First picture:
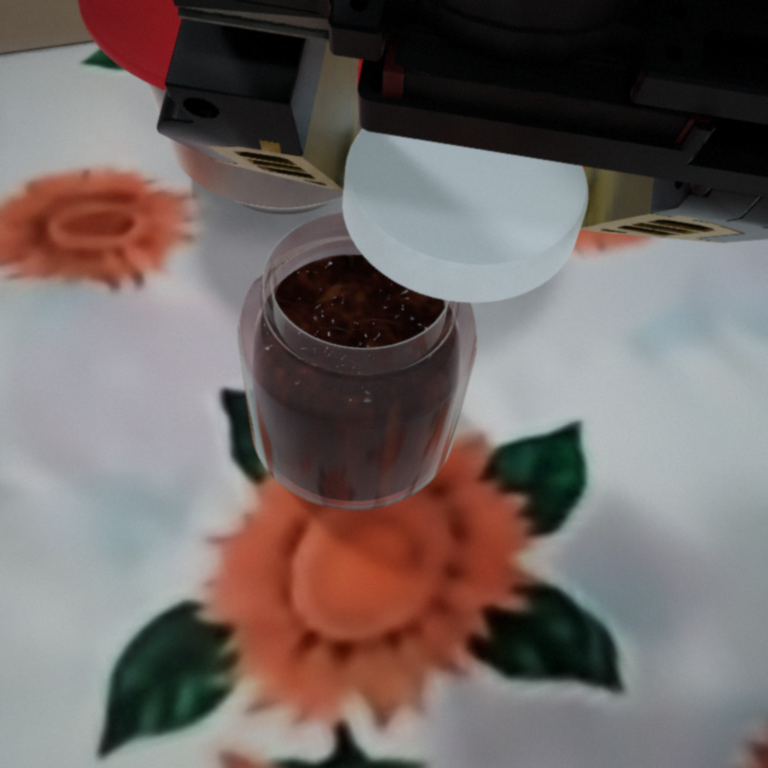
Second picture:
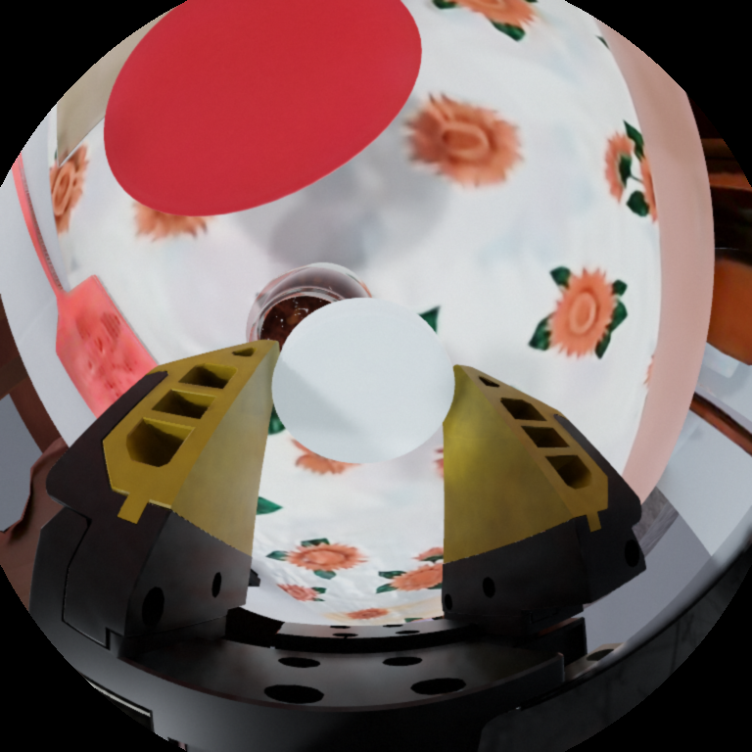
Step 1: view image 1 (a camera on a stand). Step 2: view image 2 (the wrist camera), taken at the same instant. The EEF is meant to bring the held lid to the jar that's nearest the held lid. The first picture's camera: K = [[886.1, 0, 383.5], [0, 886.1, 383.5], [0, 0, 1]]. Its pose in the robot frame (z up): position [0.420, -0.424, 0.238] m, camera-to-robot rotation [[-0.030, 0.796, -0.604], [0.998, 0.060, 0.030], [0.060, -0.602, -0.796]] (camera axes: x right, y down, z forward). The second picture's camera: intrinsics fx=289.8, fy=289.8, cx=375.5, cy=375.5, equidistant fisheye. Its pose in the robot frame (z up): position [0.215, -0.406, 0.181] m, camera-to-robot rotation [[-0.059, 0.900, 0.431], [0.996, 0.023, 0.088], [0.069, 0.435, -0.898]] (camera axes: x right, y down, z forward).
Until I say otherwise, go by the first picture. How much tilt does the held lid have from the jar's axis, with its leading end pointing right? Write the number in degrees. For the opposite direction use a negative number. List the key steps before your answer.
Leading end at (461, 207)
10 mm back along its center line: (467, 177)
If it were straight, that would be at (466, 174)
The difference has a component of 0.8 px right
At about 4.36 px/mm, that's 0.8 / 4.36 = 0.2 mm
Its rear end leans asin(0.2 / 10) = 1° that way, so its leading end points left
Answer: -1
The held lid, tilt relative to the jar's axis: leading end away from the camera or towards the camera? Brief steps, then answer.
If it were straight, the held lid would be seen about 49° from end-on
It's seen about 44° from end-on
Its rear end leans 49 - 44 = 5° towards the camera, so its leading end points away from the camera
Answer: away
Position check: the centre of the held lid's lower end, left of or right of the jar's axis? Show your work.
Leading end at (461, 207), jar at (361, 276)
Gap along the axis ≈ 25.3 mm
Pushed straight on, it lands at (448, 281)
Its miss has a component of 87.0 px right
Scale that way ≈ 3.83 px/mm
Offset = 87.0 / 3.83 = 22.7 mm
Answer: right
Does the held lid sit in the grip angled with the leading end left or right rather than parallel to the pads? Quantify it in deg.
0 deg
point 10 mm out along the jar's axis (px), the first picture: (363, 248)
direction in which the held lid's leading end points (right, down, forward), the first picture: [-0.07, 0.52, 0.85]
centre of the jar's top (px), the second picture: (305, 352)
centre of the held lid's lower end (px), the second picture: (363, 381)
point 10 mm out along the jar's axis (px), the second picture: (301, 362)
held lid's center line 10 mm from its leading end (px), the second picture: (364, 399)
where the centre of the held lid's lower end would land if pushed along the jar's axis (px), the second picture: (361, 353)
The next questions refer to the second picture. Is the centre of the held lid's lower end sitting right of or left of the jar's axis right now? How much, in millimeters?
right, 22.4 mm
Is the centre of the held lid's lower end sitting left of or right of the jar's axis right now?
right
